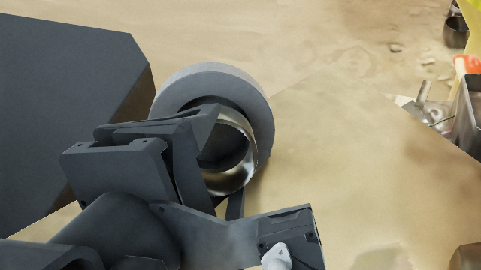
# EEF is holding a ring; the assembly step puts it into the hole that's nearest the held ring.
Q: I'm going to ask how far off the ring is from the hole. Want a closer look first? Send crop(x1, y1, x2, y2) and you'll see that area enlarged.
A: crop(140, 50, 310, 220)
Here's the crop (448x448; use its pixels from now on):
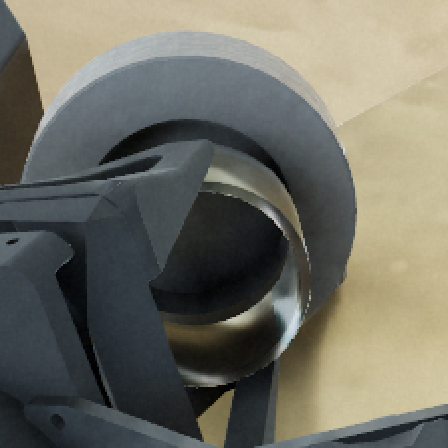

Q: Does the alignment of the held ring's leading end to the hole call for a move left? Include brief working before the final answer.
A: Leading end at (196, 241), hole at (188, 219)
Gap along the axis ≈ 11.7 mm
Pushed straight in, it lands at (196, 224)
Its miss has a component of 8.2 px right
Scale that way ≈ 3.67 px/mm
Offset = 8.2 / 3.67 = 2.2 mm
Answer: Yes

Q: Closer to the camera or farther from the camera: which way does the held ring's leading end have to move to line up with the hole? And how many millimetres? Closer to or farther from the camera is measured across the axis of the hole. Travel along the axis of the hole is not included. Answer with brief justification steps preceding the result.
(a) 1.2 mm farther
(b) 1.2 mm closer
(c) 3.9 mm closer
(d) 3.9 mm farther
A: Leading end at (196, 241), hole at (188, 219)
Gap along the axis ≈ 11.7 mm
Pushed straight in, it lands at (196, 224)
Its miss has a component of 4.0 px farther from the camera
Scale that way ≈ 3.38 px/mm
Offset = 4.0 / 3.38 = 1.2 mm
Answer: b

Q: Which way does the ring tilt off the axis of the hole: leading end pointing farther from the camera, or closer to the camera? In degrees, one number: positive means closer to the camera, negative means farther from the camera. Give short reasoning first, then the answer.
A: Leading end at (196, 241)
20 mm back along its center line: (198, 271)
If it were straight, that would be at (196, 273)
The difference has a component of 1.6 px closer to the camera
At about 3.61 px/mm, that's 1.6 / 3.61 = 0.4 mm
Its back end leans asin(0.4 / 20) = 1° that way, so its leading end points farther from the camera
Answer: -1
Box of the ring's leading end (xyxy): [91, 142, 300, 334]
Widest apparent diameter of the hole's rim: 212 px
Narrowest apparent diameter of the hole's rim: 194 px
